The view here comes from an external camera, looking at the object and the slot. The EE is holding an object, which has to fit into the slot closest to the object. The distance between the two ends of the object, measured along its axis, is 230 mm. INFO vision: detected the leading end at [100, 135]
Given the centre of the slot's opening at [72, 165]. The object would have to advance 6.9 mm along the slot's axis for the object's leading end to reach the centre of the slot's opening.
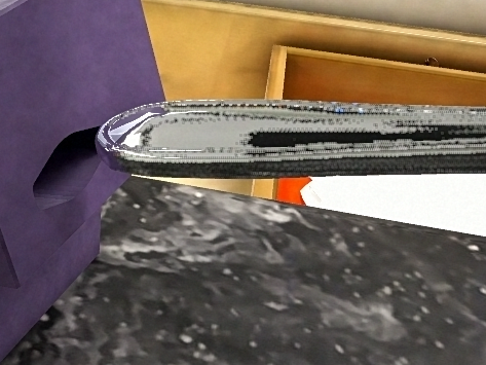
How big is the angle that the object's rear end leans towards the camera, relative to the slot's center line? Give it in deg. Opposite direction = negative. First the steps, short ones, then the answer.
If it were straight, the object would be seen about 54° from end-on
It's seen about 63° from end-on
Its rear end leans 63 - 54 = 9° away from the camera, so its leading end points towards the camera
Final answer: -9
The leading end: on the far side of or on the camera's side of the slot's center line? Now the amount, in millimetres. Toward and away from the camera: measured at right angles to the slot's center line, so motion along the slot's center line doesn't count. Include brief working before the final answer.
Leading end at [100, 135], slot at [72, 165]
Gap along the axis ≈ 6.9 mm
Pushed straight in, it lands at [67, 134]
Its miss has a component of 6.4 px towards the camera
Scale that way ≈ 3.55 px/mm
Offset = 6.4 / 3.55 = 1.8 mm
Final answer: camera's side, 1.8 mm
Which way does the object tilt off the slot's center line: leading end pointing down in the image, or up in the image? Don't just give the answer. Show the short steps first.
Leading end at [100, 135]
50 mm back along its center line: [416, 132]
If it were straight, that would be at [405, 145]
The difference has a component of 15.0 px up in the image
At about 7.33 px/mm, that's 15.0 / 7.33 = 2.0 mm
Its rear end leans asin(2.0 / 50) = 2° that way, so its leading end points down in the image
Final answer: down
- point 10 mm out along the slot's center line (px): [120, 168]
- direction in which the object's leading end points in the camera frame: [-0.89, 0.04, 0.45]
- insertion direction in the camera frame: [-0.82, 0.01, 0.58]
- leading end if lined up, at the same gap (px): [104, 167]
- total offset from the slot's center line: 5.6 mm
